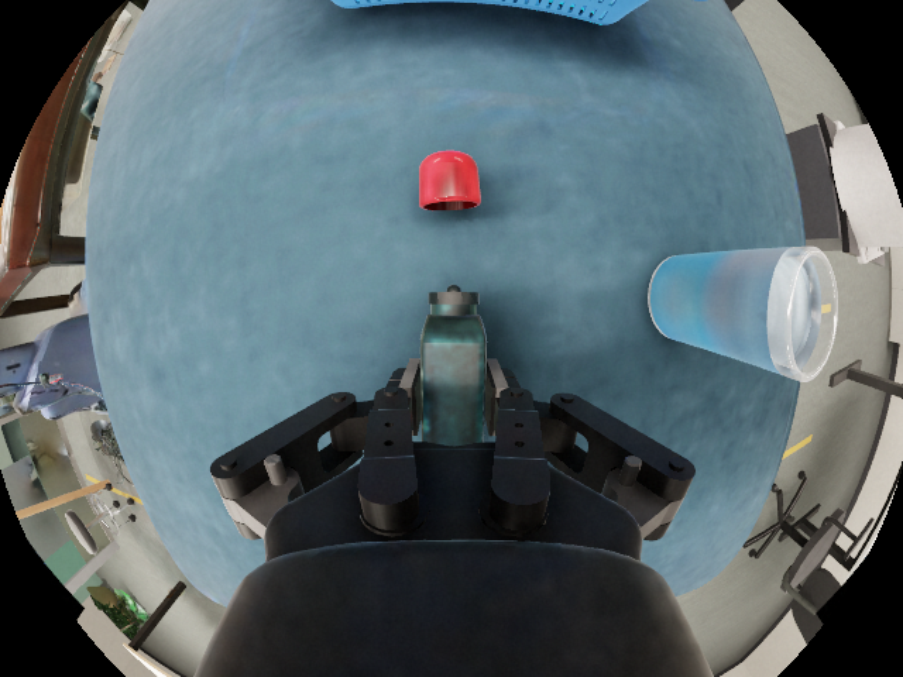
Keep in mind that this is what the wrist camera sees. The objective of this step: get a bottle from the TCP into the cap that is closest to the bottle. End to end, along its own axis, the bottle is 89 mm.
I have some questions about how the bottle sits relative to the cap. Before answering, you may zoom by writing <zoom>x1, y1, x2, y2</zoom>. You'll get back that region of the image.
<zoom>270, 120, 620, 470</zoom>
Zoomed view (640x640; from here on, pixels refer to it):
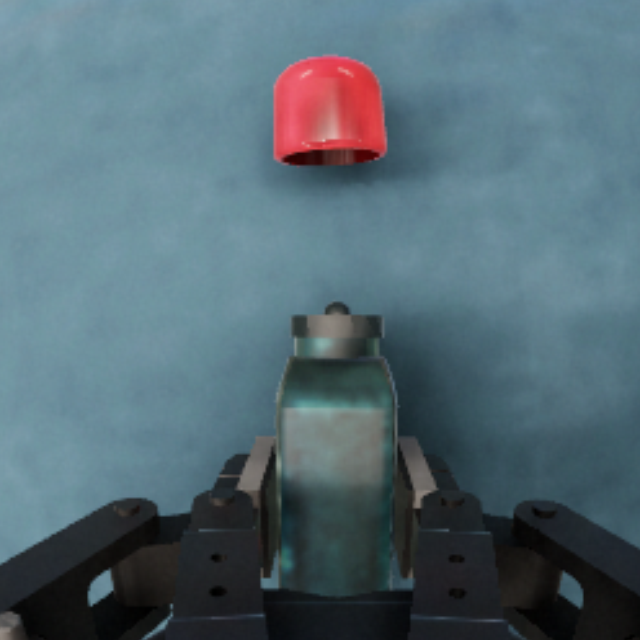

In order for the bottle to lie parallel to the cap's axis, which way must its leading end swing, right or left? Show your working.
Leading end at (337, 300)
50 mm back along its center line: (336, 496)
If it were straight, that would be at (346, 489)
The difference has a component of 10.4 px left
At about 3.8 px/mm, that's 10.4 / 3.8 = 2.7 mm
Its tail end leans asin(2.7 / 50) = 3° that way, so its leading end points right
Answer: left

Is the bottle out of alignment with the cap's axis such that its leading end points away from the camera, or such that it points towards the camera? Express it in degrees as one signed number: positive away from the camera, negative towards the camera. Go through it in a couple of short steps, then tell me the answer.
Leading end at (337, 300)
50 mm back along its center line: (336, 496)
If it were straight, that would be at (346, 489)
The difference has a component of 8.3 px towards the camera
At about 1.43 px/mm, that's 8.3 / 1.43 = 5.8 mm
Its tail end leans asin(5.8 / 50) = 7° that way, so its leading end points away from the camera
Answer: 7
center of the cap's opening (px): (330, 157)
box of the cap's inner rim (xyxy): [282, 148, 379, 165]
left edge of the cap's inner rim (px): (281, 160)
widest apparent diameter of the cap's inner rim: 97 px
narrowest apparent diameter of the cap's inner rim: 17 px
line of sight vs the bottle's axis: 87°
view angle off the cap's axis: 80°
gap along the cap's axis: 36.7 mm
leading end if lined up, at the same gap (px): (337, 300)
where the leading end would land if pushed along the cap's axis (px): (330, 155)
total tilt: 7°
